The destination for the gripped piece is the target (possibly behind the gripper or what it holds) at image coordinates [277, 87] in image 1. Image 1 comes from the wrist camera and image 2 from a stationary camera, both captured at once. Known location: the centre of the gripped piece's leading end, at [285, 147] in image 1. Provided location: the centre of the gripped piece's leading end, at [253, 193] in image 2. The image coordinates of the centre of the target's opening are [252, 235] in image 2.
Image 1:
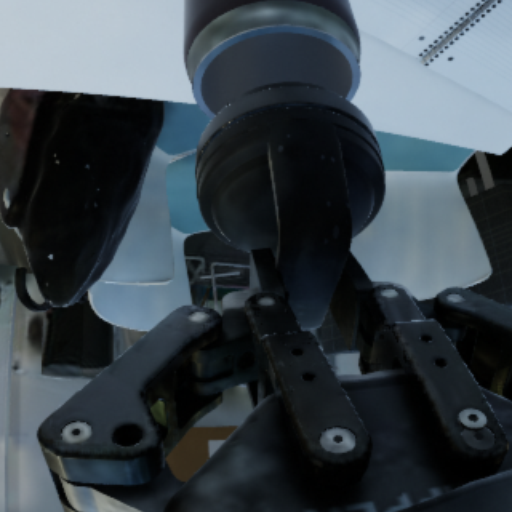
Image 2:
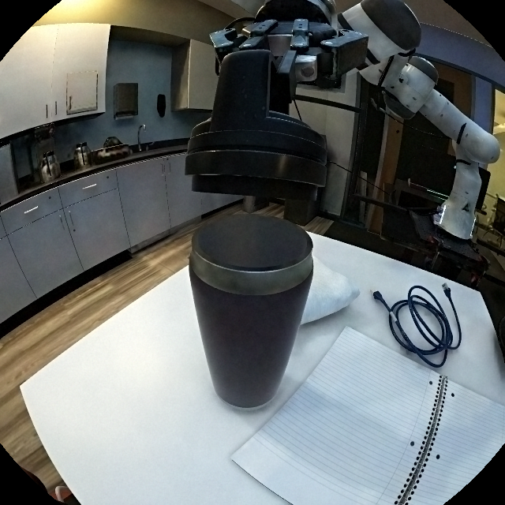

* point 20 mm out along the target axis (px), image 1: [282, 122]
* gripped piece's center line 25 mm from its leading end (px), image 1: [291, 189]
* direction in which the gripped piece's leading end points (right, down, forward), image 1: [0.01, -0.78, 0.62]
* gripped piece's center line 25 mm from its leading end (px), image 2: [257, 149]
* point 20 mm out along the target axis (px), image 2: [253, 206]
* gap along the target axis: 29.6 mm
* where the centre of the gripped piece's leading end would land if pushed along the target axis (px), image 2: [251, 239]
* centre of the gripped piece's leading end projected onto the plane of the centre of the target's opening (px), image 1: [279, 94]
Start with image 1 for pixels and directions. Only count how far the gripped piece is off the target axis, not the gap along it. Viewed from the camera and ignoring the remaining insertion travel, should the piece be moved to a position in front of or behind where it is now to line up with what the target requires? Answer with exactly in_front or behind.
in_front
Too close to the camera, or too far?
Too far.
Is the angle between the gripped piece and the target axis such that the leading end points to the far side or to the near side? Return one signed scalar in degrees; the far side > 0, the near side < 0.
14
